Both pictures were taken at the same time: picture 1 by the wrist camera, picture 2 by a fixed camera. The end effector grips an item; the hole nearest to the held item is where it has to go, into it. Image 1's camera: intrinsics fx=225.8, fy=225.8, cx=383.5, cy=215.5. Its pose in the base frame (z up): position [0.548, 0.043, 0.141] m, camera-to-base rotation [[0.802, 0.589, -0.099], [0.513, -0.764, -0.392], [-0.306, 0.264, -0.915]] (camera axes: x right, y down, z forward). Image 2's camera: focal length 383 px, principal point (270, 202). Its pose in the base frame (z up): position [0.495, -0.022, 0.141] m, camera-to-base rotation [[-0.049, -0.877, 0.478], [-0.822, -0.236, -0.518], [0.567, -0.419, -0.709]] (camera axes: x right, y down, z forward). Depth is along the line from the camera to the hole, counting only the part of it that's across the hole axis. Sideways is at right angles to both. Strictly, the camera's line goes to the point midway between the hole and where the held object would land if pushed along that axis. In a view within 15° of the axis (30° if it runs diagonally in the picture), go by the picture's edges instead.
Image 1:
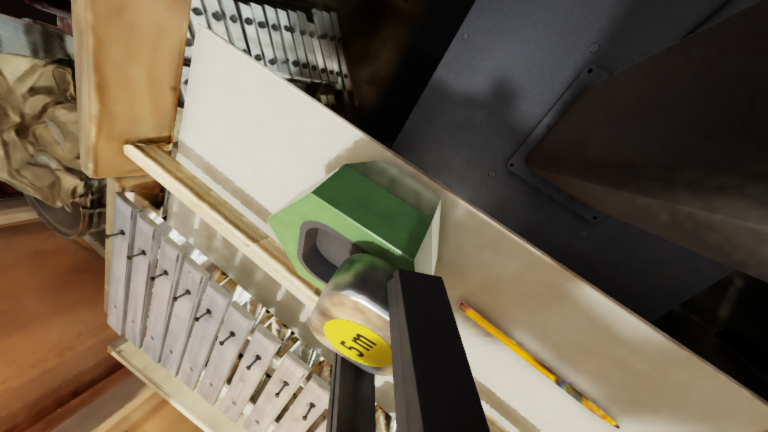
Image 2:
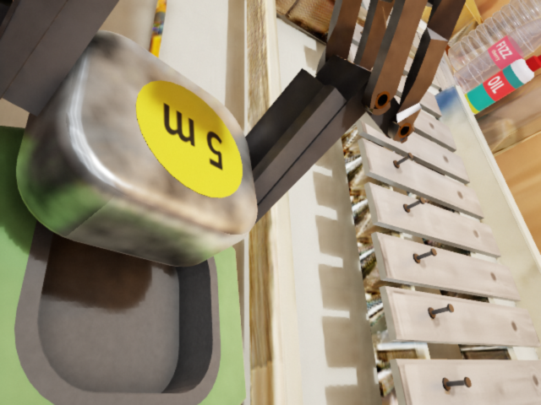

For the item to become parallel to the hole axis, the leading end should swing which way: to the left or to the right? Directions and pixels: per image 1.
Right

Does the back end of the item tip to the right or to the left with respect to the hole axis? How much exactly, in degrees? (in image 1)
Right, 2°

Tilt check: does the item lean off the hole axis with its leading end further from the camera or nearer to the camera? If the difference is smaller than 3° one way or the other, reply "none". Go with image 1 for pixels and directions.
Further

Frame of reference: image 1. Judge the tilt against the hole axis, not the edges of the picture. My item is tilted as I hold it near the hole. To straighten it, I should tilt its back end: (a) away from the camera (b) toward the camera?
a

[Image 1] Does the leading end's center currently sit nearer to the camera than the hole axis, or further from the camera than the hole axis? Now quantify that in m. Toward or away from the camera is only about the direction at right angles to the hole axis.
Nearer, 0.0176 m

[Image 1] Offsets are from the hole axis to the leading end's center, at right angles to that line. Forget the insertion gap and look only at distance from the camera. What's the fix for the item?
Move it away from the camera.
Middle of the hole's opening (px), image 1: (340, 269)
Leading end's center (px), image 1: (379, 296)
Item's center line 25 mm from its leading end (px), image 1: (361, 337)
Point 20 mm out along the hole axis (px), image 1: (322, 294)
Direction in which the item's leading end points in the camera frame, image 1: [0.33, -0.52, 0.79]
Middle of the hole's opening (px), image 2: (146, 288)
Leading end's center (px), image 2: (128, 178)
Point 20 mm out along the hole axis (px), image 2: (195, 271)
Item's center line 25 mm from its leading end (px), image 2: (179, 135)
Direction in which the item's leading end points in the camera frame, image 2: [-0.75, 0.44, 0.49]
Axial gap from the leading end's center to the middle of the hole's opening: 0.0090 m
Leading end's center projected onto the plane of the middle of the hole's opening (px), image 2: (108, 188)
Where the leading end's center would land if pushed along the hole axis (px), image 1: (385, 284)
